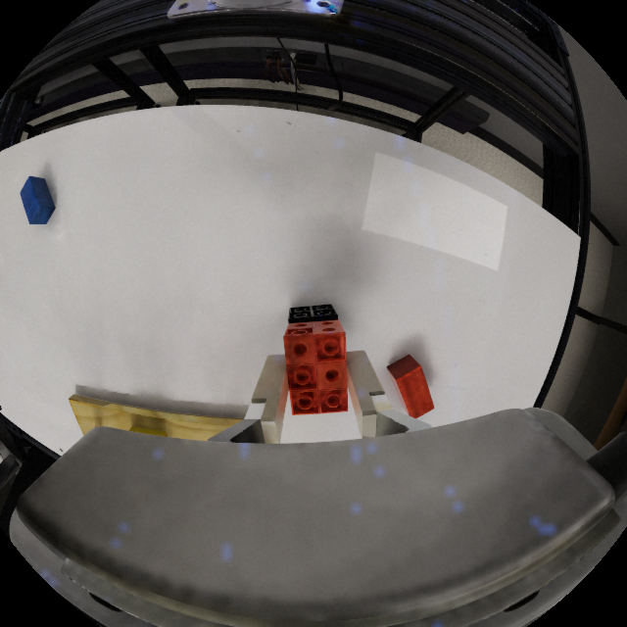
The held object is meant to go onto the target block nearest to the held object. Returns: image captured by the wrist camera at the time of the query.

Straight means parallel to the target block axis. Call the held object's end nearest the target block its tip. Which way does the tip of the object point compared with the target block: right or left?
Right
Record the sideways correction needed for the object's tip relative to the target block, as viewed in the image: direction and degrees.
Left, 3°
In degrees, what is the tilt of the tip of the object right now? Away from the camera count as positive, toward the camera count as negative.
+5°
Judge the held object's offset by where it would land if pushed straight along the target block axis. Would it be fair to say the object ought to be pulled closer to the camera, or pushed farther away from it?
pulled
